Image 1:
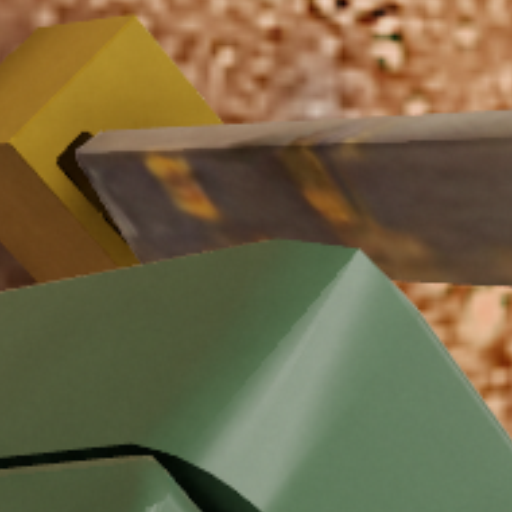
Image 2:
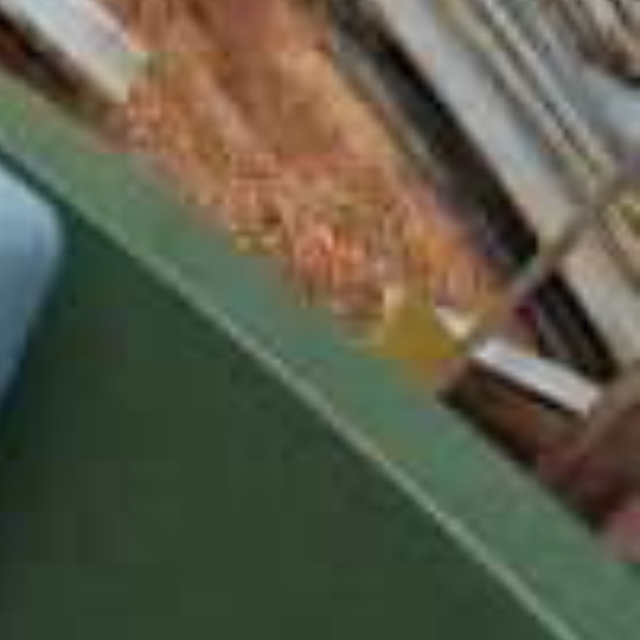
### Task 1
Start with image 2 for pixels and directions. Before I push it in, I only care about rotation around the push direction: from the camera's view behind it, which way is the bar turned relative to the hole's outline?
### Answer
Clockwise
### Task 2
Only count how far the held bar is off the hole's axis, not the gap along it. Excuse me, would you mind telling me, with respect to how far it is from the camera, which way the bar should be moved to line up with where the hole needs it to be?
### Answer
Nearer the camera
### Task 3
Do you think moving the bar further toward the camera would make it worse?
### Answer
No
